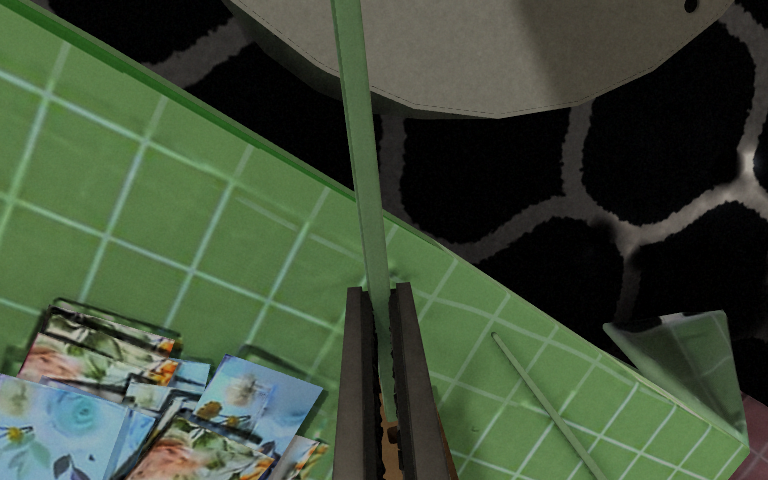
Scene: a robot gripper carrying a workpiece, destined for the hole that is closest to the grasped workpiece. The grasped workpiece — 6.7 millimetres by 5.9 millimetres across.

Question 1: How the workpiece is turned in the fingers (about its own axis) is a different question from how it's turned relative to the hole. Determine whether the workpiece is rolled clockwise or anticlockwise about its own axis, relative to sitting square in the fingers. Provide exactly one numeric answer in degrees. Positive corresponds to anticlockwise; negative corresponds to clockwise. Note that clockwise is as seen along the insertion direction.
11.3
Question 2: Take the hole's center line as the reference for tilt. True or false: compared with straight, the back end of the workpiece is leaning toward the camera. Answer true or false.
false
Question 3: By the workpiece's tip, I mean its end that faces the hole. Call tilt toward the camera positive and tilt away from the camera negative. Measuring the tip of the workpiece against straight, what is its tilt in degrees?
+2.0°
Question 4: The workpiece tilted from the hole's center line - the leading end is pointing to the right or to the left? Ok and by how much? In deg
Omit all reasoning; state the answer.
0.7° right
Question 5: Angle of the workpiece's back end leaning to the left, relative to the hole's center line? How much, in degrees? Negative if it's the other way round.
0.7
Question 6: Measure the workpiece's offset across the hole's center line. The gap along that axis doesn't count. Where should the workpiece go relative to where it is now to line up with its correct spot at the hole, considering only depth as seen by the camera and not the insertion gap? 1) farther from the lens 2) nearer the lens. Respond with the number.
1
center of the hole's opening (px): [396, 434]
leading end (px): [393, 415]
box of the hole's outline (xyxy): [387, 425, 406, 443]
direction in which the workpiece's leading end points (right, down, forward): [0.06, 0.71, 0.70]
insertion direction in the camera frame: [0.05, 0.69, 0.72]
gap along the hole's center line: 31 mm
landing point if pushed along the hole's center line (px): [395, 440]
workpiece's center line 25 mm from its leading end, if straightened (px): [391, 389]
